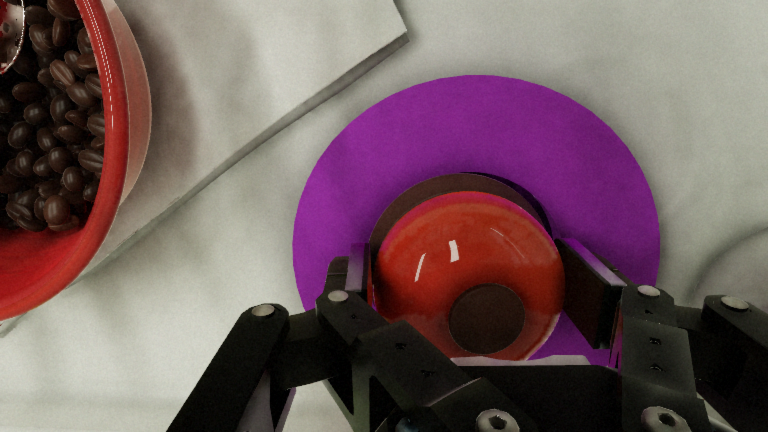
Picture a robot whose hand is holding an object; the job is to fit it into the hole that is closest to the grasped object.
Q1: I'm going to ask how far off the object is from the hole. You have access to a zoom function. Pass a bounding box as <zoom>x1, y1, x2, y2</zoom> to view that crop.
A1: <zoom>300, 102, 630, 432</zoom>
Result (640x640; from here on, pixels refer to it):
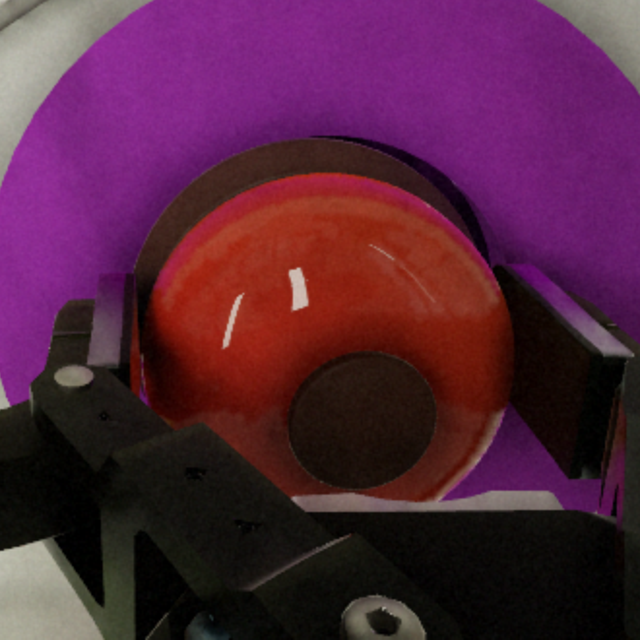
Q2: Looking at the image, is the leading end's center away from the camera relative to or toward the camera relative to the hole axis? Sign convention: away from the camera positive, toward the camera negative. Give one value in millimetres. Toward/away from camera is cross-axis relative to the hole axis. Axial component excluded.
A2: -2
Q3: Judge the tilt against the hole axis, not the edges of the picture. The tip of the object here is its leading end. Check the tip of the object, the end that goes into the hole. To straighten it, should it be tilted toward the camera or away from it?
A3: Away from it
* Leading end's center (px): (302, 314)
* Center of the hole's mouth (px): (324, 314)
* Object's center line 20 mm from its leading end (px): (324, 355)
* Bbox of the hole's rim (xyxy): [151, 137, 511, 474]
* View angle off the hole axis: 21 deg
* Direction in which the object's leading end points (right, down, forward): [-0.04, -0.26, 0.97]
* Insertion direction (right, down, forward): [0.11, -0.24, 0.96]
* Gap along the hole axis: 4 mm
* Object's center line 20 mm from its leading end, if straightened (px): (307, 354)
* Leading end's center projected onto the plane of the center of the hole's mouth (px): (301, 307)
